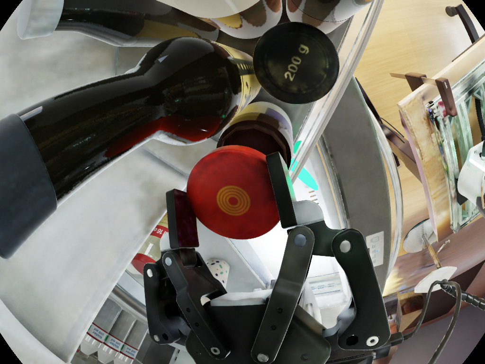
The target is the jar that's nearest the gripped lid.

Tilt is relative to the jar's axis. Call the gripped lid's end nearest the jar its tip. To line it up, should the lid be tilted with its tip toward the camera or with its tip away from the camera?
Tilt it 7° with its tip toward the camera.
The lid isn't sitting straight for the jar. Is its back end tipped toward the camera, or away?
Toward
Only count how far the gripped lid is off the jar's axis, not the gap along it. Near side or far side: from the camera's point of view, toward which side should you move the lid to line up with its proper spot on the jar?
Near side
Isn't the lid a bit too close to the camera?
No
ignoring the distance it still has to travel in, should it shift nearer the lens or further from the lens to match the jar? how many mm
nearer the lens, 6 mm
